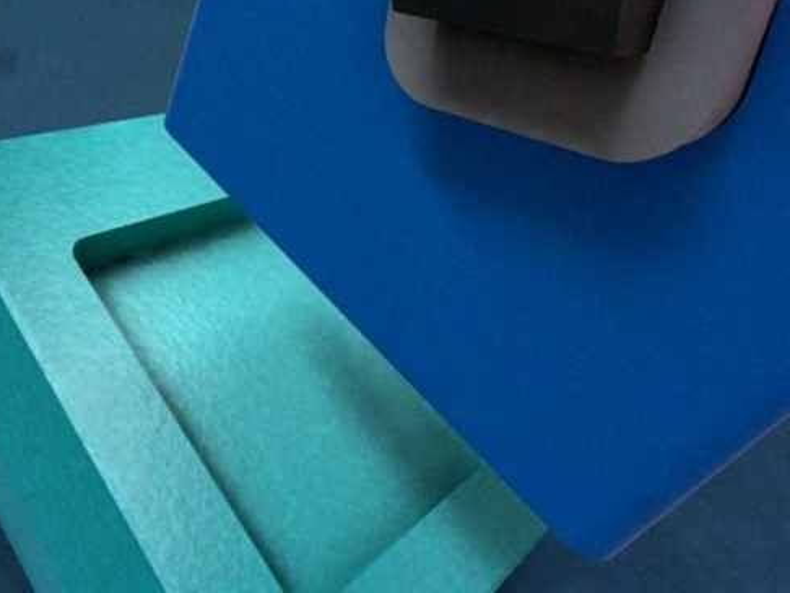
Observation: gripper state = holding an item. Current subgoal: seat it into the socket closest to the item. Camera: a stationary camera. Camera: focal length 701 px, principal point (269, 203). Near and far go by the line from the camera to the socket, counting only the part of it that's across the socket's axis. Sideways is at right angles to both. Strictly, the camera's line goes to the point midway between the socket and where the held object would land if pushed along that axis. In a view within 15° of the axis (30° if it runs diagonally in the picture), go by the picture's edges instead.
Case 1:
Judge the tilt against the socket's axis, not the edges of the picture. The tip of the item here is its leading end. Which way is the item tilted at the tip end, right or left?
Right
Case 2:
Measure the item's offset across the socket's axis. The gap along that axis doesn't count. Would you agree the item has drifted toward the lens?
Yes
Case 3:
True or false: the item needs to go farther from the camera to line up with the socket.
True
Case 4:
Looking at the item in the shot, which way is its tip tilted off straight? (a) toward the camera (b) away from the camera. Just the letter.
a
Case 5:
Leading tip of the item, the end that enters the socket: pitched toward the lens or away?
Toward the lens
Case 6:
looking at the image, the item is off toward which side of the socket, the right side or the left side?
the right side
